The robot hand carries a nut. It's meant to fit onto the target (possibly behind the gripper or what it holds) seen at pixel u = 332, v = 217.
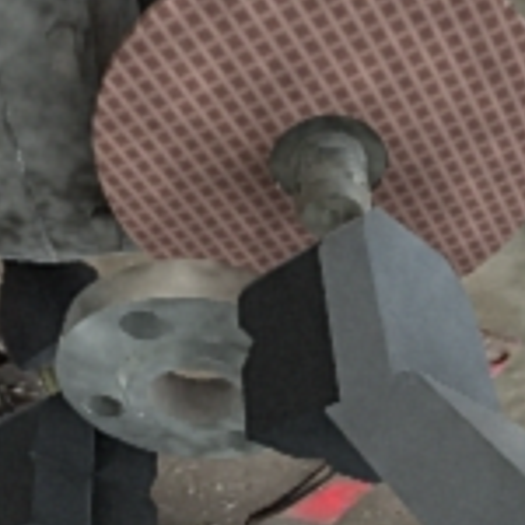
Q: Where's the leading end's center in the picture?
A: (198, 352)
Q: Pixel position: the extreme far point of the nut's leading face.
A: (205, 424)
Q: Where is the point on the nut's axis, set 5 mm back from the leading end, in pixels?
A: (194, 389)
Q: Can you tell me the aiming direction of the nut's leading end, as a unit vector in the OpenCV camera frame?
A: [0.05, -0.55, 0.83]
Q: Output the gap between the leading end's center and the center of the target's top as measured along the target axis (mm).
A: 19 mm
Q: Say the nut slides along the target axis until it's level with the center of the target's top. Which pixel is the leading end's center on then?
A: (210, 236)
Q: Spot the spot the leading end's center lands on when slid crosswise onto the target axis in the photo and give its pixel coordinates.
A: (341, 334)
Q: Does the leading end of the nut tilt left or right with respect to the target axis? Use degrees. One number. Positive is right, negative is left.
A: 0.5
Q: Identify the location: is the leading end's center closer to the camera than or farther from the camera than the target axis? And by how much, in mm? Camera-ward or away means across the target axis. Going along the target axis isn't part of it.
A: farther, 3 mm
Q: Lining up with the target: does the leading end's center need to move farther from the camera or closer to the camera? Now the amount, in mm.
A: closer, 3 mm
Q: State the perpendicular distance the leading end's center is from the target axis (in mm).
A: 16 mm
